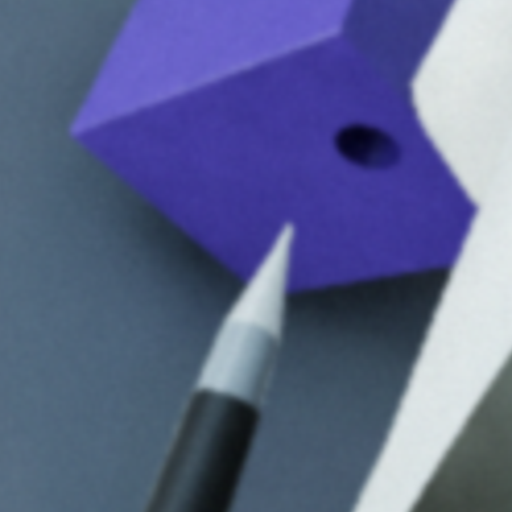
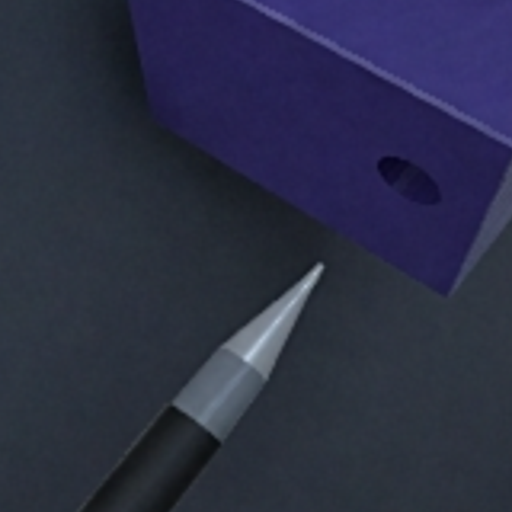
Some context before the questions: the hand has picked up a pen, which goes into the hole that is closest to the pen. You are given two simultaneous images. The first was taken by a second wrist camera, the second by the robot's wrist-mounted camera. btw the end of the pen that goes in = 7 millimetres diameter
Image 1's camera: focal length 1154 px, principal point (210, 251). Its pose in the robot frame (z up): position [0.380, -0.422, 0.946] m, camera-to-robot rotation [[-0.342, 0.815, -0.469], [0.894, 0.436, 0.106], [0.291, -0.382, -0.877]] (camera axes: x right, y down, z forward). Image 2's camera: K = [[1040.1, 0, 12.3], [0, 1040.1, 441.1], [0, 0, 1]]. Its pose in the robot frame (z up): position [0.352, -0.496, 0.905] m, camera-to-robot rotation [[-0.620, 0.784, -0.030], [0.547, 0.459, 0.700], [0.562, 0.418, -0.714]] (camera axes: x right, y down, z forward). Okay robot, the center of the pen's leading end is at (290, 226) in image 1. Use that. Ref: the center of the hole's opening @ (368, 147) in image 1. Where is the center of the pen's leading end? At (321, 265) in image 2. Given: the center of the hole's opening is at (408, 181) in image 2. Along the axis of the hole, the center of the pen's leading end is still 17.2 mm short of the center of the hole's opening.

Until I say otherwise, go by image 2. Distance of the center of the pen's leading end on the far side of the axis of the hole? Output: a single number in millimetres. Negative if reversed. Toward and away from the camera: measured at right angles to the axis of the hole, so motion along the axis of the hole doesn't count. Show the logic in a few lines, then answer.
Image 2: leading end at (321, 265), hole at (408, 181)
Image 1: leading end at (290, 226), hole at (368, 147)
Let g be the gap along the axis, d the offset away from image 2's camera, and s the offset to the right in image 2
s ≈ -2.0 mm
In image 2 it looks 12.9 mm out along the axis: 0.91 g + 0.42 d = 12.9
In image 1 it looks -5.6 mm across the axis (right is positive): 0.63 d + 0.78 s = -5.6
Solving: g = 17.1 mm, d = -6.4 mm
=> -6.4

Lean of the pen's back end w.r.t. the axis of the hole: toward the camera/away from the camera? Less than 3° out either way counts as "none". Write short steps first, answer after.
If it were straight, the pen would be seen about 71° from end-on
It's seen about 73° from end-on
Its back end leans 73 - 71 = 2° away from the camera, so its leading end points toward the camera
=> none
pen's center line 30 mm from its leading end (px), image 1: (207, 455)
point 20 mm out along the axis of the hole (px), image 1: (322, 275)
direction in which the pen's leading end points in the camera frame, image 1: [0.33, -0.83, 0.44]
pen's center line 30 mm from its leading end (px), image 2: (162, 464)
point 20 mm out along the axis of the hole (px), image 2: (310, 306)
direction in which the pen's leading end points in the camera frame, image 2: [0.62, -0.78, -0.01]
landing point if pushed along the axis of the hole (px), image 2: (410, 152)
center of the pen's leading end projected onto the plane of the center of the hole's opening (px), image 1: (332, 117)

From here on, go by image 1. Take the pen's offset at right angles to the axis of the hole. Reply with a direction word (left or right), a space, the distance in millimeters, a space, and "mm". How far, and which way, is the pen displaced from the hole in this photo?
left 5.7 mm
